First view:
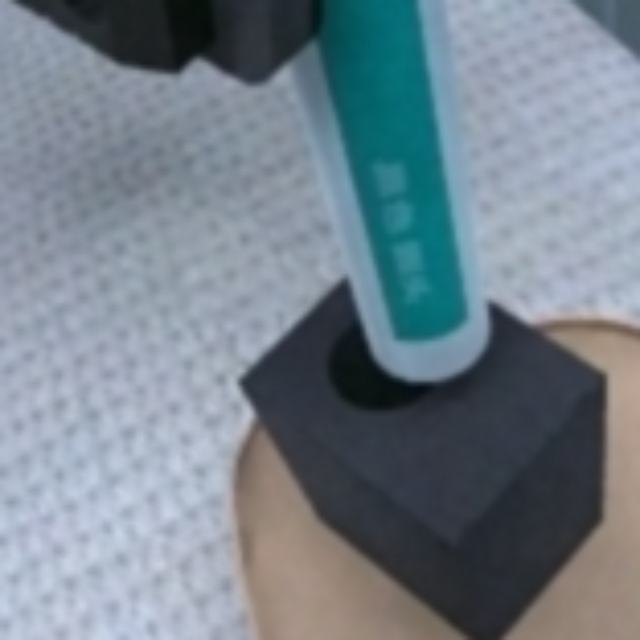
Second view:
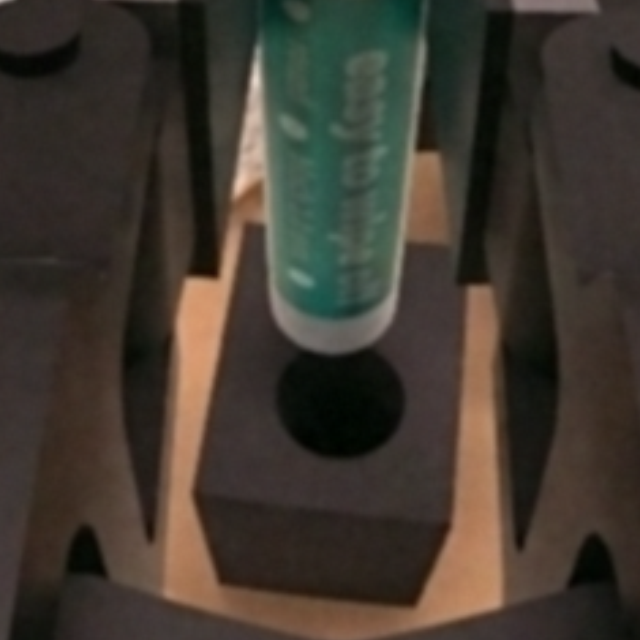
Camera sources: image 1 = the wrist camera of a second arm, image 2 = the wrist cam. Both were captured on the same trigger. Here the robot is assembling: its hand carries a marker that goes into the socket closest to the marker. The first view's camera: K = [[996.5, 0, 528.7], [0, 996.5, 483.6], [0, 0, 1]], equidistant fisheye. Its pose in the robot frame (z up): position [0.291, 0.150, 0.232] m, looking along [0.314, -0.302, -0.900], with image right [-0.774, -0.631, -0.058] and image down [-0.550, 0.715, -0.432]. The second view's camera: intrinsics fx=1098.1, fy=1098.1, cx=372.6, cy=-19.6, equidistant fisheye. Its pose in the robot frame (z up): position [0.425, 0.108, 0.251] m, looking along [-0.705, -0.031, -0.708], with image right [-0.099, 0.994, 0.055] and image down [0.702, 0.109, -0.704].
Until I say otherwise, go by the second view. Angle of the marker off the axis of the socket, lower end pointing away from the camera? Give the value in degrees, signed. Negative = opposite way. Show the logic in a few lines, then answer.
Lower end at (333, 299)
50 mm back along its center line: (341, 52)
If it were straight, that would be at (347, 57)
The difference has a component of 4.3 px farther from the camera
At about 7.71 px/mm, that's 4.3 / 7.71 = 0.6 mm
Its rear end leans asin(0.6 / 50) = 1° that way, so its lower end points closer to the camera
Final answer: -1
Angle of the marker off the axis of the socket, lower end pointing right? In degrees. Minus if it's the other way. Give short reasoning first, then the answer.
Lower end at (333, 299)
50 mm back along its center line: (341, 52)
If it were straight, that would be at (347, 57)
The difference has a component of 6.5 px left
At about 10.21 px/mm, that's 6.5 / 10.21 = 0.6 mm
Its rear end leans asin(0.6 / 50) = 1° that way, so its lower end points right
Final answer: 1
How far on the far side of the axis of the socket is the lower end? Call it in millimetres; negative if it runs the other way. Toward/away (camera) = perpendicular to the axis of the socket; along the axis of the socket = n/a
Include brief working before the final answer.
The second view: lower end at (333, 299), socket at (340, 399)
The first view: lower end at (429, 332), socket at (386, 359)
Let g be the gap along the axis, d the offset away from the second view's camera, and s the offset to the right in the second view
s ≈ -1.8 mm
In the second view it looks 13.3 mm out along the axis: 0.39 g + 0.92 d + 0.01 s = 13.3
In the first view it looks 1.6 mm out along the axis: 0.57 g - 0.68 d - 0.47 s = 1.6
Solving: g = 12.3 mm, d = 9.2 mm
Final answer: 9.2
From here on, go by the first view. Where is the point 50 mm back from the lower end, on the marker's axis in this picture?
(367, 48)
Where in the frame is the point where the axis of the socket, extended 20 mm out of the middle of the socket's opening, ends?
(359, 279)
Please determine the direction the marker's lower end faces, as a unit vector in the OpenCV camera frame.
[0.04, 0.44, 0.90]
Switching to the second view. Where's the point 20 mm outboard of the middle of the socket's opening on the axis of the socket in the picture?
(345, 337)
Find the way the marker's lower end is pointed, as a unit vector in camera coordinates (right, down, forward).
[-0.04, 0.71, 0.70]
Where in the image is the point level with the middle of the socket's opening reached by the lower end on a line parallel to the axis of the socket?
(331, 339)
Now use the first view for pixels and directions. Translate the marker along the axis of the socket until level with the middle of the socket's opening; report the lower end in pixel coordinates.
(441, 379)
